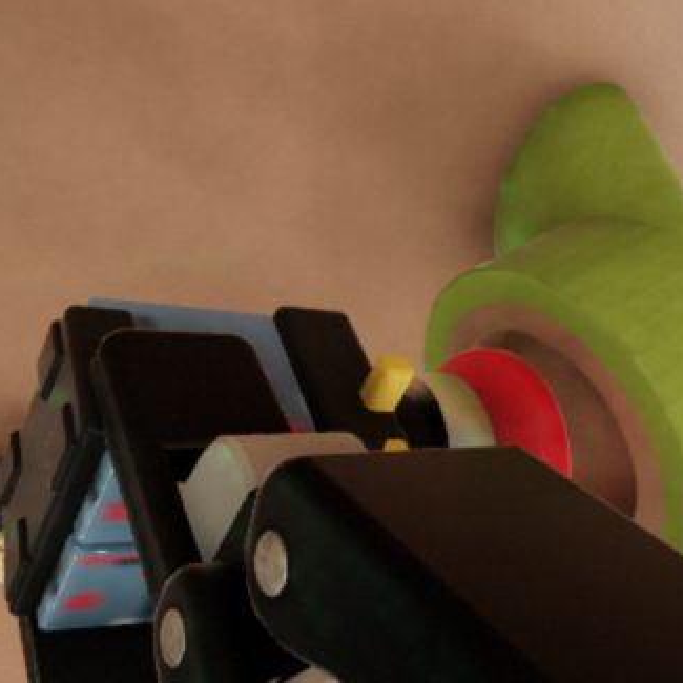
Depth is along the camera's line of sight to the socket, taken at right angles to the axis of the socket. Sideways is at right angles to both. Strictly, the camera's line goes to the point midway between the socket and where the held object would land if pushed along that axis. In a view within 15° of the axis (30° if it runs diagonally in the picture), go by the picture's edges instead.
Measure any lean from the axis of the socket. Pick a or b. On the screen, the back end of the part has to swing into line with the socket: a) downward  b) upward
a
